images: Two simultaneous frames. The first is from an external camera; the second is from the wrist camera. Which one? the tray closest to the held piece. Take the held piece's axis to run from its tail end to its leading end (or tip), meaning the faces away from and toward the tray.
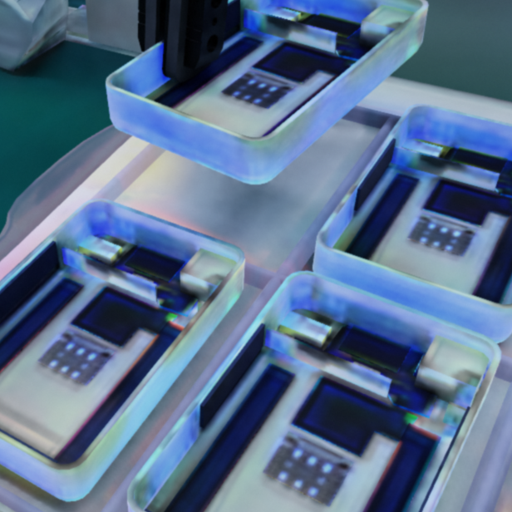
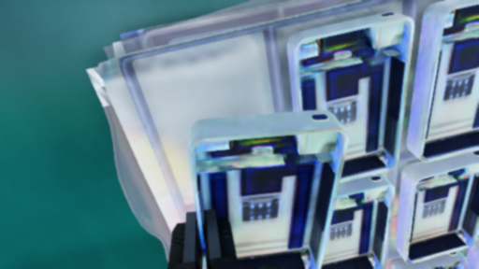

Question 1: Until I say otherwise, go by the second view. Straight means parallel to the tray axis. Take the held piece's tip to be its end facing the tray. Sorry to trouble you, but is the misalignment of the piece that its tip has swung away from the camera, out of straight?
No
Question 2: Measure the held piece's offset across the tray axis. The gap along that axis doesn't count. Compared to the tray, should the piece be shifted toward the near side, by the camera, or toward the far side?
Toward the near side, 17.1 mm.
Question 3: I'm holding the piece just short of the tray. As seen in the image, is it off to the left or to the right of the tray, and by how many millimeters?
To the right, 14.2 mm
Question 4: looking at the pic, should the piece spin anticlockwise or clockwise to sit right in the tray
anticlockwise
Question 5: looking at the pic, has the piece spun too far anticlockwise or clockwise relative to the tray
clockwise
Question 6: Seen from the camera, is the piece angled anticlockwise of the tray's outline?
No
